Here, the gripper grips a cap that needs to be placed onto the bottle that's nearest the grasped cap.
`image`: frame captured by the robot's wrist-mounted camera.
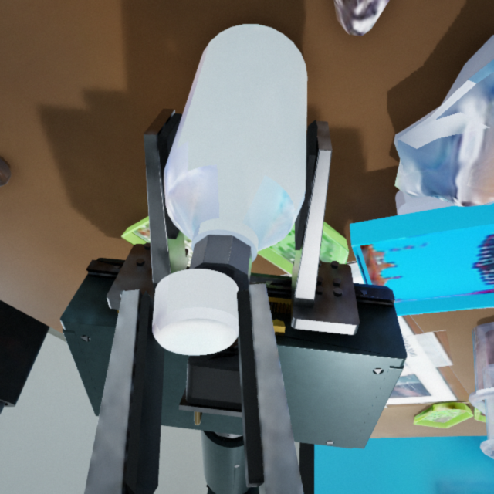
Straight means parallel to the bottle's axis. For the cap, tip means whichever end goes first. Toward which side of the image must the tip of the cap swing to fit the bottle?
Right

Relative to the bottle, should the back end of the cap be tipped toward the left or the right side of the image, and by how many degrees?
Toward the left side, 10 degrees

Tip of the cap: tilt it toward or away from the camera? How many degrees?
Toward, 5°

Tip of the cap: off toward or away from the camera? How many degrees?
Away, 5°

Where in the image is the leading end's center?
(197, 293)

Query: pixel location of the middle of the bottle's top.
(219, 279)

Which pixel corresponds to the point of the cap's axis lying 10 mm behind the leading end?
(197, 327)

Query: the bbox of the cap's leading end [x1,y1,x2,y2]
[155, 268, 238, 314]

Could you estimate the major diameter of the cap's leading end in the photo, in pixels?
83 px

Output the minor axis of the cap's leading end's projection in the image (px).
46 px

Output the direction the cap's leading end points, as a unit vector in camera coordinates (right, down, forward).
[-0.08, -0.76, 0.64]

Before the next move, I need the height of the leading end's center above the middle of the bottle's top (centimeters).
0.51 cm

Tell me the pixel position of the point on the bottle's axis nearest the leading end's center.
(216, 296)

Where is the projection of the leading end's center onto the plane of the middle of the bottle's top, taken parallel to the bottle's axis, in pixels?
(200, 277)
